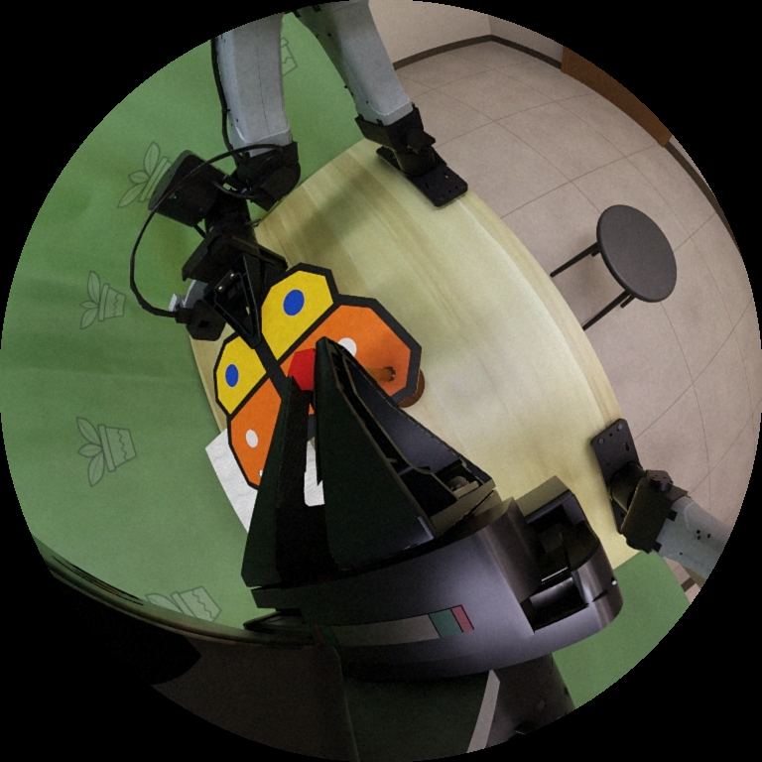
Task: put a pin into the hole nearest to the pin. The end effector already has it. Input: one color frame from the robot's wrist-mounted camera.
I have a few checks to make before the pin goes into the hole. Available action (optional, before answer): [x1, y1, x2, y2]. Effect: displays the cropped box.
[320, 330, 420, 430]
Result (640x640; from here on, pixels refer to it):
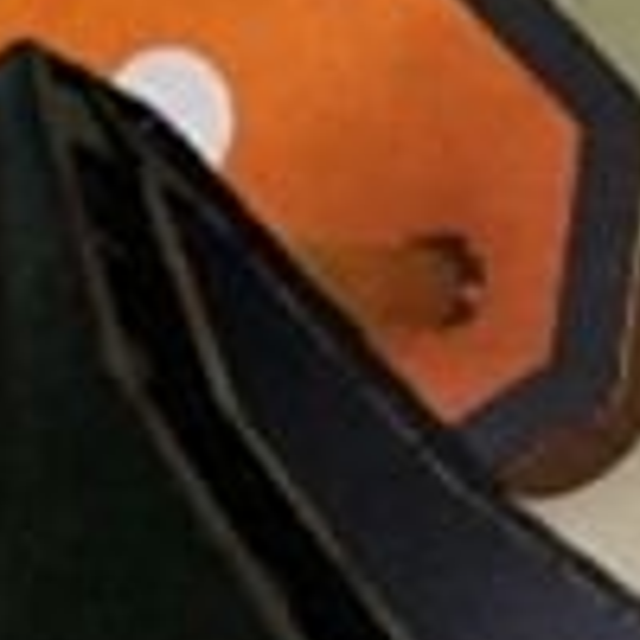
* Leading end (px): (426, 288)
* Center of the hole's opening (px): (435, 283)
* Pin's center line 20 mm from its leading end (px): (343, 283)
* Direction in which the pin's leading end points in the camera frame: [0.39, 0.00, 0.92]
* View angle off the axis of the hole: 18°
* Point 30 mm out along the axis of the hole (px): (324, 286)
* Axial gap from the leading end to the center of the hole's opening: 0.7 mm
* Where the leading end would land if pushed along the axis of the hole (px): (428, 288)
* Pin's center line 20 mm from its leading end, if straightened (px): (355, 290)
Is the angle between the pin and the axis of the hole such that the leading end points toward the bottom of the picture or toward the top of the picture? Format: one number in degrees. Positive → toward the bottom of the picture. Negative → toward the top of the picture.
2
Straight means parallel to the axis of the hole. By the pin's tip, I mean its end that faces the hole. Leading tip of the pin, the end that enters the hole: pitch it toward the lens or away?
Away
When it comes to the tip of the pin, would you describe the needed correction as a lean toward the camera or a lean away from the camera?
Away
